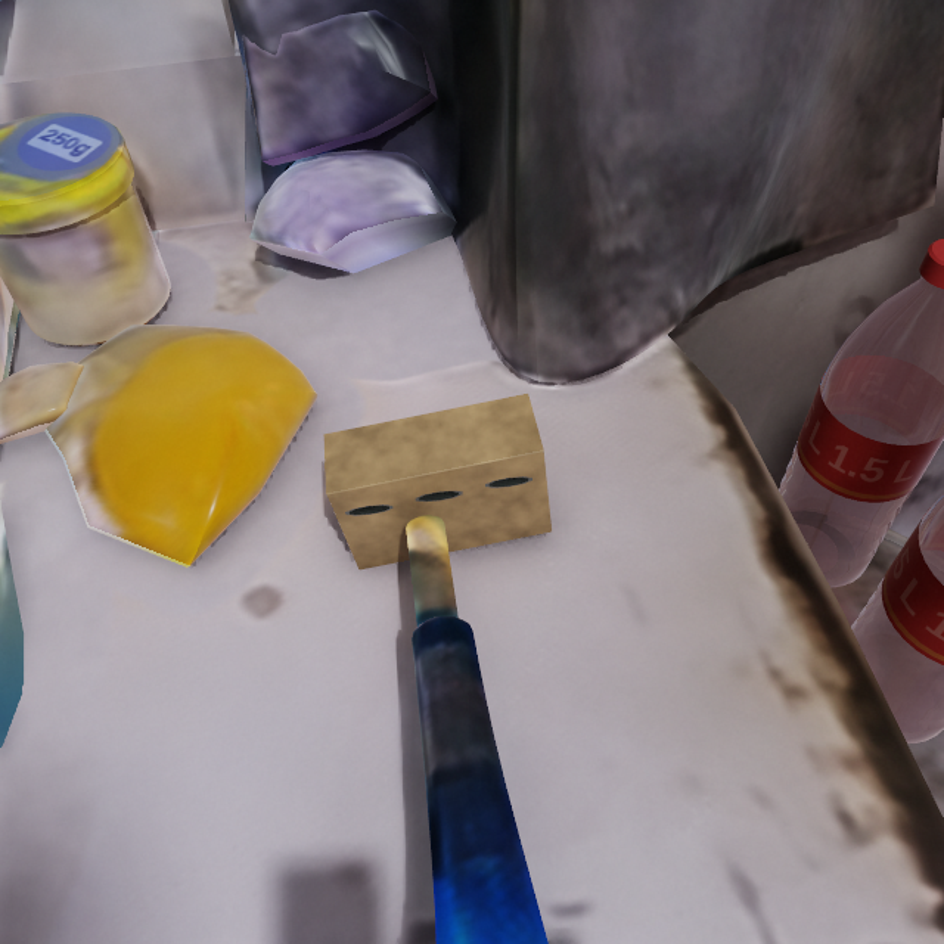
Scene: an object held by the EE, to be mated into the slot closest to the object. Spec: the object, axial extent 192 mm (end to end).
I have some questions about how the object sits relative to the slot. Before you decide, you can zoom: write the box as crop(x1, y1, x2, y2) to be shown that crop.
crop(310, 430, 490, 610)
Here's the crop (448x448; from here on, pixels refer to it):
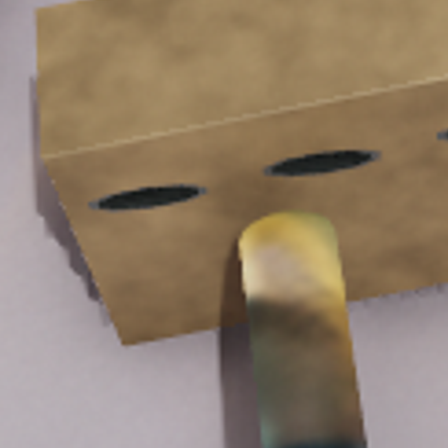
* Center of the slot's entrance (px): [321, 163]
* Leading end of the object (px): [284, 212]
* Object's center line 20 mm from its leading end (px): [298, 316]
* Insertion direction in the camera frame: [-0.14, -0.75, 0.65]
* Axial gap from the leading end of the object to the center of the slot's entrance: 6.0 mm
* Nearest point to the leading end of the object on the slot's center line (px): [327, 196]
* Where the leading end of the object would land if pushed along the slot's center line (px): [279, 178]
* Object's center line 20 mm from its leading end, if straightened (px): [300, 332]
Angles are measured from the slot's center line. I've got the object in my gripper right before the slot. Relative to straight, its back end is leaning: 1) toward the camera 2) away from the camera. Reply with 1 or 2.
1
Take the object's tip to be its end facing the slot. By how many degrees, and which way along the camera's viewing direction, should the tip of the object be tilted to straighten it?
9° toward the camera
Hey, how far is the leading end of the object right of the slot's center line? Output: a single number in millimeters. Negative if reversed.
-6.1
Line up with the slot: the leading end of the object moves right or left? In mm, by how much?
6.1 mm right
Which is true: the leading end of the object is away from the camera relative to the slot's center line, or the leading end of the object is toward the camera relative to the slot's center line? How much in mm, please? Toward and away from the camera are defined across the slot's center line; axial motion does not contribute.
2.0 mm away
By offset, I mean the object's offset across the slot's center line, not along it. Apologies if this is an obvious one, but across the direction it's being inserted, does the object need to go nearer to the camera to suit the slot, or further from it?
nearer
